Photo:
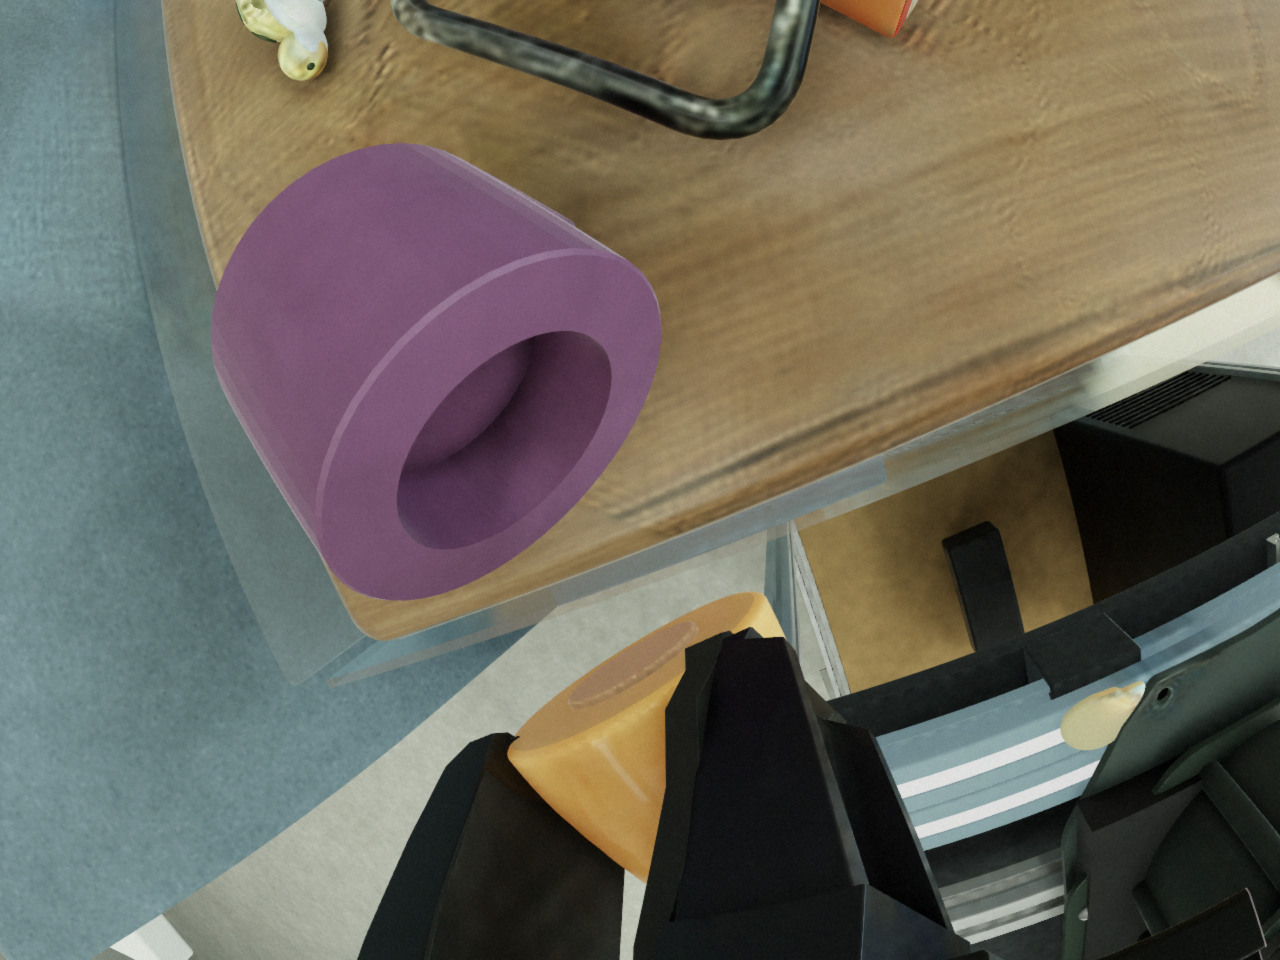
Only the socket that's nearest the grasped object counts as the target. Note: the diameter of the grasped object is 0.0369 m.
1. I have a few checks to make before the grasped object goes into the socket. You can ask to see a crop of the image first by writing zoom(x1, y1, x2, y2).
zoom(100, 110, 790, 800)
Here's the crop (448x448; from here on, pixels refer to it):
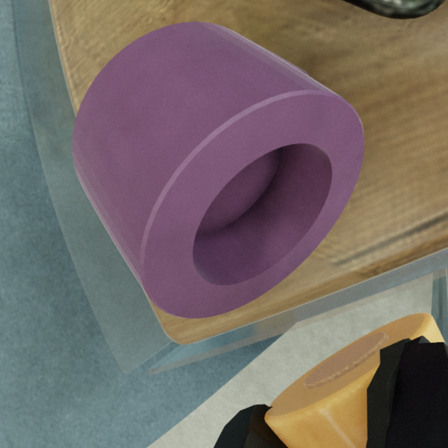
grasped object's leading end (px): (341, 357)
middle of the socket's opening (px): (268, 219)
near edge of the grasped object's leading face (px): (342, 381)
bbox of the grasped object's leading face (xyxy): [260, 306, 424, 413]
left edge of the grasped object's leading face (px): (261, 406)
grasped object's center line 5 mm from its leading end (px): (355, 379)
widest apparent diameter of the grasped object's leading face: 193 px
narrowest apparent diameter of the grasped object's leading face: 33 px
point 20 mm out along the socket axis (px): (331, 281)
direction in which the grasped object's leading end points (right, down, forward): [-0.53, -0.85, 0.06]
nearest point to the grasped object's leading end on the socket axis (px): (375, 322)
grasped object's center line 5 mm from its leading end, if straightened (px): (360, 376)

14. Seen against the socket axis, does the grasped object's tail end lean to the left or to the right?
left

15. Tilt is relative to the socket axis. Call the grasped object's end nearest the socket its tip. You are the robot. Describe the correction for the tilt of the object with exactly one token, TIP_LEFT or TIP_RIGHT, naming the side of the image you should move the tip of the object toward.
TIP_LEFT

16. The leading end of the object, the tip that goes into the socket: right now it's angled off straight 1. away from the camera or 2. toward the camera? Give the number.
2

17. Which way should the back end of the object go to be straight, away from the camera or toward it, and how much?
Toward the camera, 19 degrees.

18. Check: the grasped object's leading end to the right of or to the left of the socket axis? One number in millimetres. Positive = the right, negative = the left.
-9.2

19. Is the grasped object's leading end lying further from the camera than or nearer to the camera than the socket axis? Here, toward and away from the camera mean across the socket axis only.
further

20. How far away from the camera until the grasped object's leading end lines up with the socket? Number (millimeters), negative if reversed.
-1.1
